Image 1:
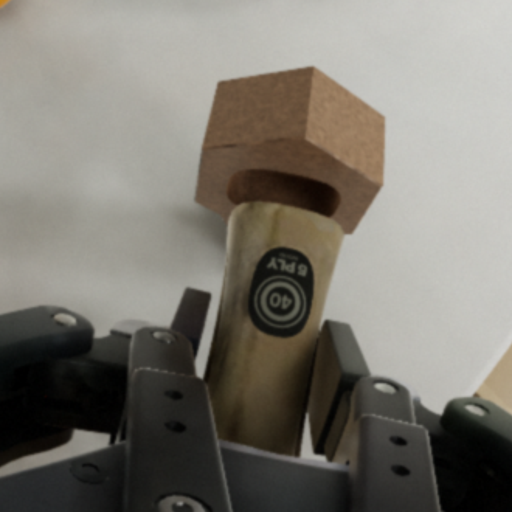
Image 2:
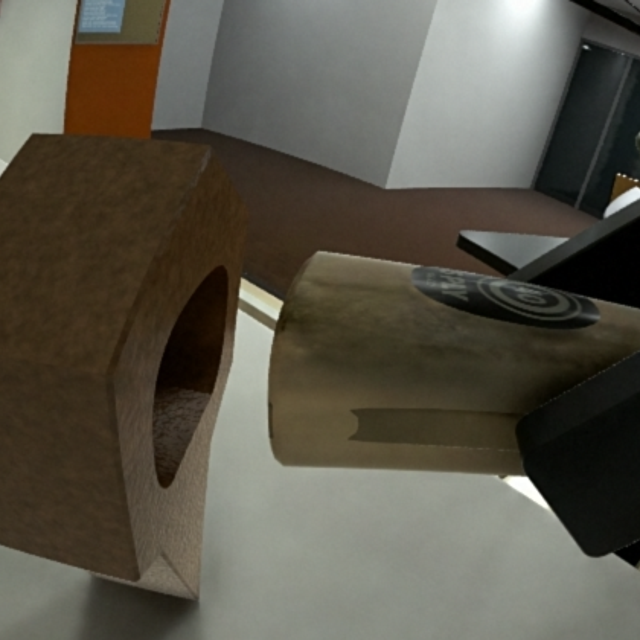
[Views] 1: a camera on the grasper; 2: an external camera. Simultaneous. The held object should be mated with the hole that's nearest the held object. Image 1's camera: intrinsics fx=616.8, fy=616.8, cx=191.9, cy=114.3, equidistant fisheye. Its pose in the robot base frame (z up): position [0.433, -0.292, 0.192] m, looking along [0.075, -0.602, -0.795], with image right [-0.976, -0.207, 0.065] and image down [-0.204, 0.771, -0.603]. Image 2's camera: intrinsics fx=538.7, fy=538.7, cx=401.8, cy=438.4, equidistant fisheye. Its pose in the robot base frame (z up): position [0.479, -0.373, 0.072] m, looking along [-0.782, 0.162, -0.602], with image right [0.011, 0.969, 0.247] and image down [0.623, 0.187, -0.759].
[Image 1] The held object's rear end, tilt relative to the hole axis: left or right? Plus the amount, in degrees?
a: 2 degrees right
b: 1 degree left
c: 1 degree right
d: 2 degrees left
d
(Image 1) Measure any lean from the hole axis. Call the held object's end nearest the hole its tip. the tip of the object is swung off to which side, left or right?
right
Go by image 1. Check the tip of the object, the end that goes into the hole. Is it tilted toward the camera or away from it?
Away from it
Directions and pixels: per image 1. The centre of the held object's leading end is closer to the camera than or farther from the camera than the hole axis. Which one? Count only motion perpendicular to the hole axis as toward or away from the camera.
Closer
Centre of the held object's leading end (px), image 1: [286, 227]
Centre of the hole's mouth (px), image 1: [283, 195]
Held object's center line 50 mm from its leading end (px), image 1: [253, 384]
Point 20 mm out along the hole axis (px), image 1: [274, 252]
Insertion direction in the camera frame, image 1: [0.21, -0.77, 0.60]
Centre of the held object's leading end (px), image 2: [291, 346]
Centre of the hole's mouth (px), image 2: [195, 365]
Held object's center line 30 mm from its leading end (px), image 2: [500, 373]
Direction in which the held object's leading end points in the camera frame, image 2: [-0.99, -0.12, -0.04]
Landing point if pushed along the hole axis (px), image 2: [200, 330]
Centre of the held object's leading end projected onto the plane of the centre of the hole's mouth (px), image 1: [292, 188]
